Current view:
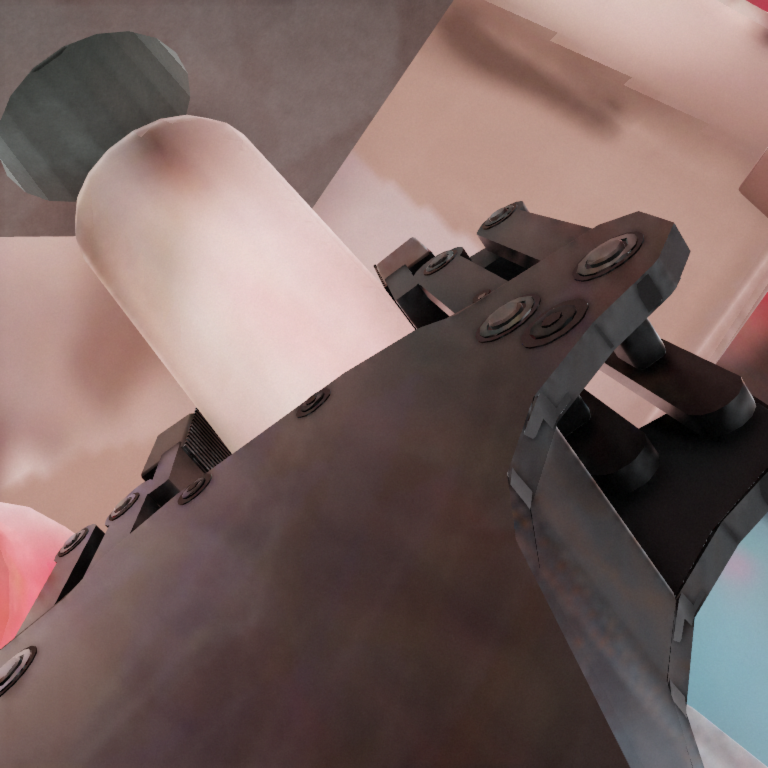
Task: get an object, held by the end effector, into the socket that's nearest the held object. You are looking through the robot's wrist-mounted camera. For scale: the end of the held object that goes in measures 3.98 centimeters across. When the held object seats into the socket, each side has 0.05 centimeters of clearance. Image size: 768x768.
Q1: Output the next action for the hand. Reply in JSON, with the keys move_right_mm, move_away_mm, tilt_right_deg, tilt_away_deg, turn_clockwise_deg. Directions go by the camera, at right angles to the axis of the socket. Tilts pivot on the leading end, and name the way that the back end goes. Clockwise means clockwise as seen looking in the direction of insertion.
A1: {"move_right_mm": -0.7, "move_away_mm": -6.2, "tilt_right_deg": -1, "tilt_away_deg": 2, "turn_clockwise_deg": 0}
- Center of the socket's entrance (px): x=100, y=123
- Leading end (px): x=159, y=190
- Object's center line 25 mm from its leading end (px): x=231, y=275
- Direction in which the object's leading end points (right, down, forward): [-0.62, -0.72, 0.31]
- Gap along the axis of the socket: 0.0159 m
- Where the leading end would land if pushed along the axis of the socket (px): x=117, y=138
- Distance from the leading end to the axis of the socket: 0.0063 m
